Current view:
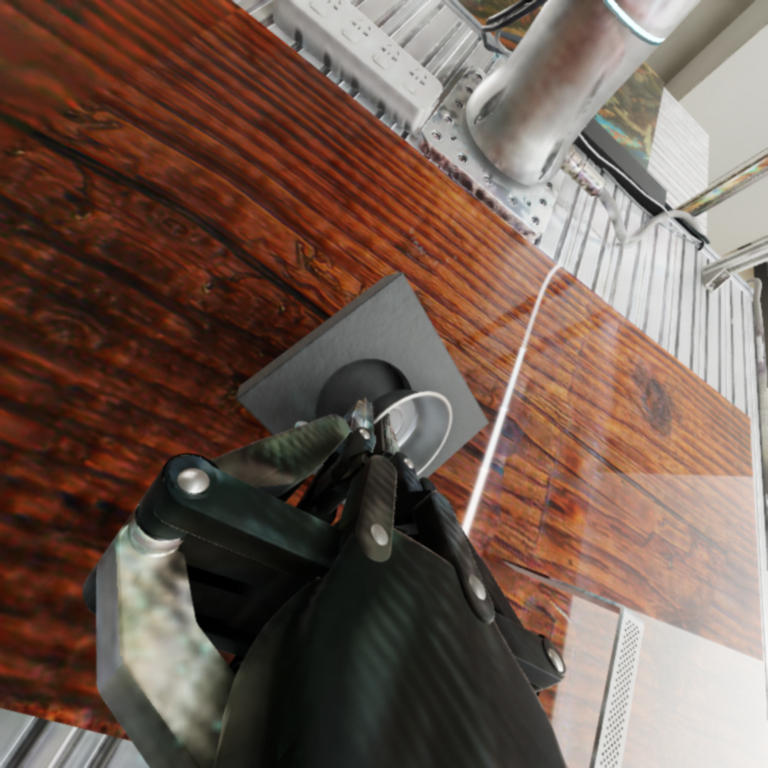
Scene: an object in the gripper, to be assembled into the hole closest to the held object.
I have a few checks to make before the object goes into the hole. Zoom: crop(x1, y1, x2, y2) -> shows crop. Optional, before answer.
crop(260, 310, 460, 510)
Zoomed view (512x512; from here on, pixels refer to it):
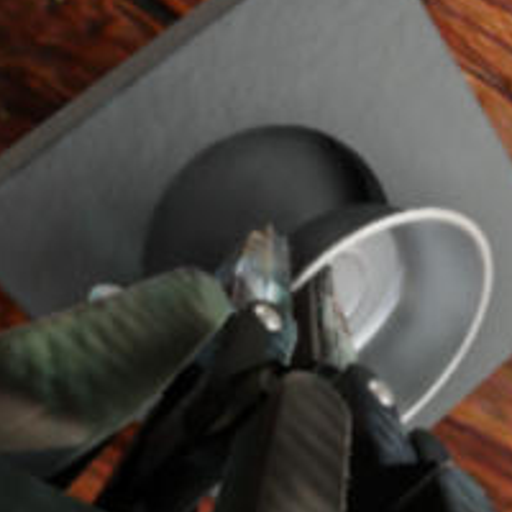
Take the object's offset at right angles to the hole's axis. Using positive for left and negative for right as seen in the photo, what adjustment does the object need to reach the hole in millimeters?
+7.9 mm
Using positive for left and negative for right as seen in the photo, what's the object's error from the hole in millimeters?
-7.9 mm
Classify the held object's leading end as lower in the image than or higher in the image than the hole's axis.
lower
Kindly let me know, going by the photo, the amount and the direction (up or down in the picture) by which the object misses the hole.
Down, 8.3 mm
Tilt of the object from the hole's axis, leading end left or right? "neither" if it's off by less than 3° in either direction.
left
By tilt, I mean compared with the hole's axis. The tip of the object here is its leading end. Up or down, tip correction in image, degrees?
Down 18°
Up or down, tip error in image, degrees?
Up 18°
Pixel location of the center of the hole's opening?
(274, 254)
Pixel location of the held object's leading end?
(320, 297)
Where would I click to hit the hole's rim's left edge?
(141, 270)
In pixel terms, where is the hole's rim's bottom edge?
(276, 373)
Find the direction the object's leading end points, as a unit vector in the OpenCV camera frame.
[-0.55, -0.49, 0.68]
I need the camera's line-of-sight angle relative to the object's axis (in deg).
53°
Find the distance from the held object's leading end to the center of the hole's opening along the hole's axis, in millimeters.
12.4 mm
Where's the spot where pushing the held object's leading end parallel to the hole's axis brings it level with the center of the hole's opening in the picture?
(303, 280)
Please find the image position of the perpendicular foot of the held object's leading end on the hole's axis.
(289, 270)
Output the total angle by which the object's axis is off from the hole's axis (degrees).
23°
